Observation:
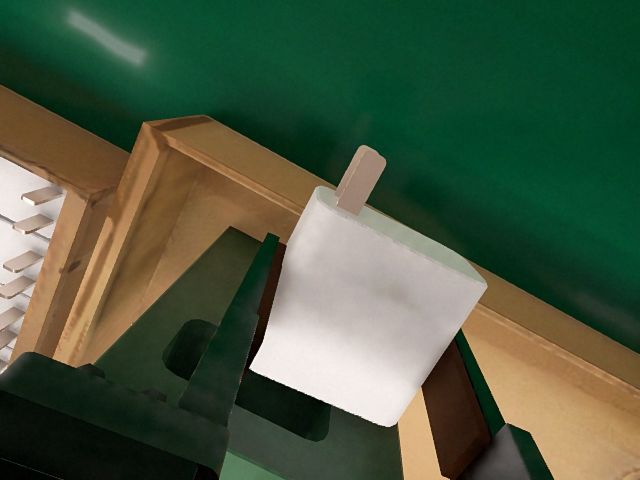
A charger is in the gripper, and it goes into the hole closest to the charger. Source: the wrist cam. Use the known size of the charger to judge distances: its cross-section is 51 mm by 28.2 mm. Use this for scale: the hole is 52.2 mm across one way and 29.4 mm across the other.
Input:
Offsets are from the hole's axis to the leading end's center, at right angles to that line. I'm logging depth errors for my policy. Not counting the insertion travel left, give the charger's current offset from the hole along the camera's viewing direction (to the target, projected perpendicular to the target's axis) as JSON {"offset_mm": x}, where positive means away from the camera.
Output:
{"offset_mm": 6}
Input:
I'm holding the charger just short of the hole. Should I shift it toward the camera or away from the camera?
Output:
I should shift it toward the camera.
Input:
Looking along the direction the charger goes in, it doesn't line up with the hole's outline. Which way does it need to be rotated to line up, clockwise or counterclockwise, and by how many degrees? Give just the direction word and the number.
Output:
clockwise 5
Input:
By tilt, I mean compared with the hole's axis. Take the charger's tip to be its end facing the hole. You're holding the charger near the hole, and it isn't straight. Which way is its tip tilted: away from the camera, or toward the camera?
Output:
toward
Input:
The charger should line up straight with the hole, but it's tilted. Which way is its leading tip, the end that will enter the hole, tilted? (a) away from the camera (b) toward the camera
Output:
b
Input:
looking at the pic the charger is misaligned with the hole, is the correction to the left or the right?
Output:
to the left
